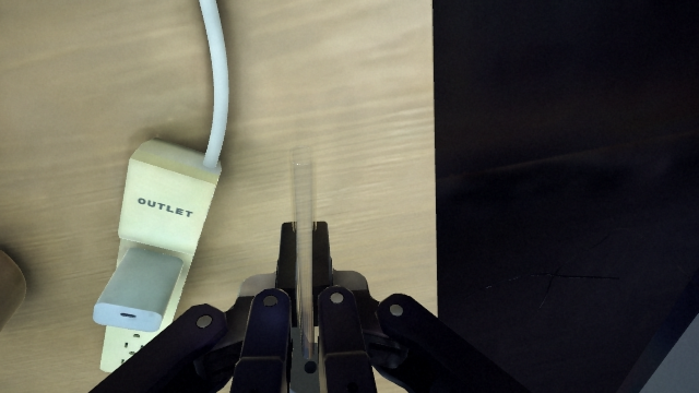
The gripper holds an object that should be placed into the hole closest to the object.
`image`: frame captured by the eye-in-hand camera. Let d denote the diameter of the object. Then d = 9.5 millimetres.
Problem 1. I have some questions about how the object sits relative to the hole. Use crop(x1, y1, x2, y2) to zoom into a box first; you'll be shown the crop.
crop(260, 283, 370, 393)
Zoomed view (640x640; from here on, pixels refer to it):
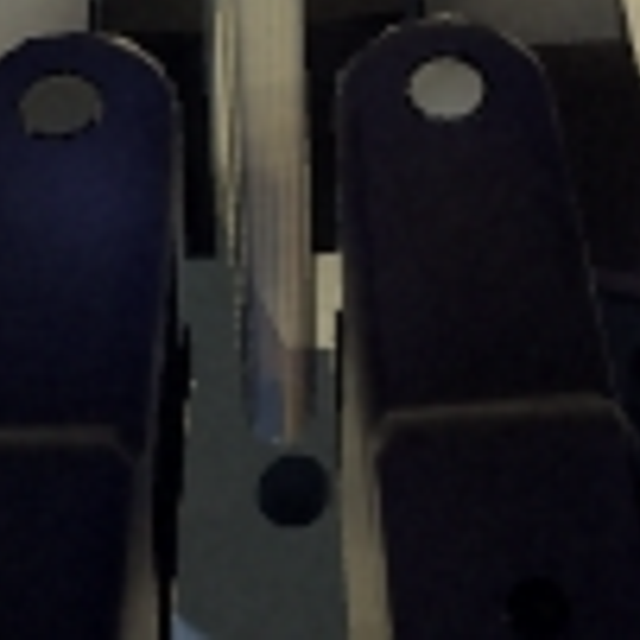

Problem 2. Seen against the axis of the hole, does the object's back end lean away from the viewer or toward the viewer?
Toward

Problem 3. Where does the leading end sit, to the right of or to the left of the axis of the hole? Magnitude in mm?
Left, 1.6 mm

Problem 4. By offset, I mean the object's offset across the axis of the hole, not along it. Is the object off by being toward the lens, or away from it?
Toward the lens, 3.8 mm.

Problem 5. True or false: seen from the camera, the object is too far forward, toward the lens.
True

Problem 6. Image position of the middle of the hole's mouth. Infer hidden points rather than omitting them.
(294, 490)

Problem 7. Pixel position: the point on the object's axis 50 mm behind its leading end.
(276, 280)

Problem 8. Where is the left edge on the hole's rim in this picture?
(256, 493)

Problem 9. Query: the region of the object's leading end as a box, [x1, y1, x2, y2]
[244, 372, 315, 446]

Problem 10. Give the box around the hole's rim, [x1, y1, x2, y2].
[256, 454, 331, 527]

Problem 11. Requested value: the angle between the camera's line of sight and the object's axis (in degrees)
15.8°

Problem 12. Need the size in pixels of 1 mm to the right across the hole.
7.0

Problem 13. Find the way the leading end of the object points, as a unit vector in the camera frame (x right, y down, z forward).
[-0.08, 0.64, 0.76]

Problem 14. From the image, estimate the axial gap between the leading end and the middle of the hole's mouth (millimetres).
28.4 mm

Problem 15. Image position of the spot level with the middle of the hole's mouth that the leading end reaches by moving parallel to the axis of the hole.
(283, 517)
